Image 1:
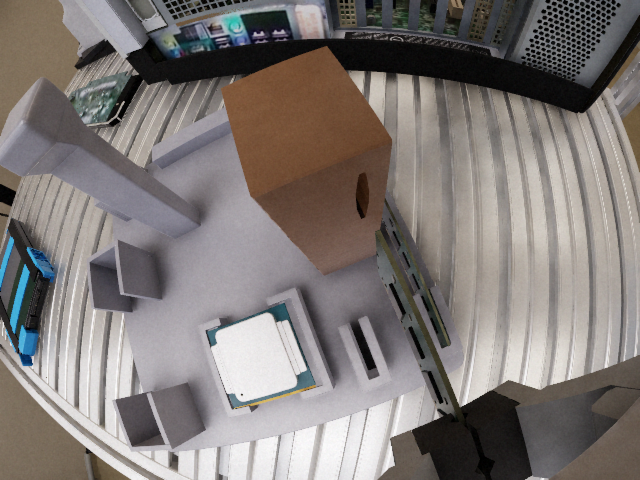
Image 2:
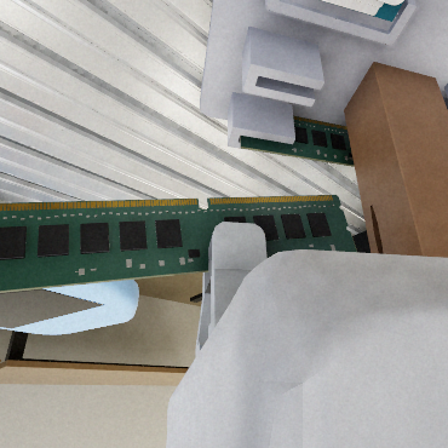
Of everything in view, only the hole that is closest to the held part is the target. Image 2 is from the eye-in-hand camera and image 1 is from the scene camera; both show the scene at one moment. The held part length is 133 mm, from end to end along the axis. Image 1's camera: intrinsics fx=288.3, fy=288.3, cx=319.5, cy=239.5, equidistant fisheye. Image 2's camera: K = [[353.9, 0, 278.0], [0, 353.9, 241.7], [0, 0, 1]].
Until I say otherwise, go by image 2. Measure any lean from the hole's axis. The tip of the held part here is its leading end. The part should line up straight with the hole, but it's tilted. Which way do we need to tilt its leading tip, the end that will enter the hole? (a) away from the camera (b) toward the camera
b
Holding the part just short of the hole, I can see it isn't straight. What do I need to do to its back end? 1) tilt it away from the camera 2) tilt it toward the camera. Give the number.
1
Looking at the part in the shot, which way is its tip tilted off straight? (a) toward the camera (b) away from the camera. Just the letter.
b
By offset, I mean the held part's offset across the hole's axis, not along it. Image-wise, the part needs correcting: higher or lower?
Lower
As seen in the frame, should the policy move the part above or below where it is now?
Below
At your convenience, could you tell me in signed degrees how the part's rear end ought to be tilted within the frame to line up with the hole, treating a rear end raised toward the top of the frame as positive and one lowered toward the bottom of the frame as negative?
+8.2°
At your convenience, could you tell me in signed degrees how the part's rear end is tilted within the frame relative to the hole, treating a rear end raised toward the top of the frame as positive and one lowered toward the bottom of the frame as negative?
-8.2°
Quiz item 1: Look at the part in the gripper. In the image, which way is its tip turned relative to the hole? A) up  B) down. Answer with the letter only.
A
